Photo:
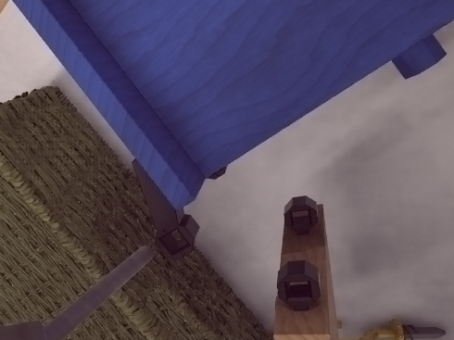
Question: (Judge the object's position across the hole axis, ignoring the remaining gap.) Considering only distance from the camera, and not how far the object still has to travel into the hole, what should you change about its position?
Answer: Move it closer to the camera

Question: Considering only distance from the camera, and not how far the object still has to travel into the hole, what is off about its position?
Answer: It is too far from the camera

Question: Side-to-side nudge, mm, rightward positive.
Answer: 7 mm

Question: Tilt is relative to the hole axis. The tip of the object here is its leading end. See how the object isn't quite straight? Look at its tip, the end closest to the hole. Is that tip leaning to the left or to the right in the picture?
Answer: Right

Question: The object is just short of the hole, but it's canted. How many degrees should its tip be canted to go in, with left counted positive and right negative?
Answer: +8°

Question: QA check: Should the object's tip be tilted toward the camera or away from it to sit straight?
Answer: The tip should be tilted 5° toward the camera.

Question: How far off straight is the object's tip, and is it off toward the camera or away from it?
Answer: 5°, away from the camera
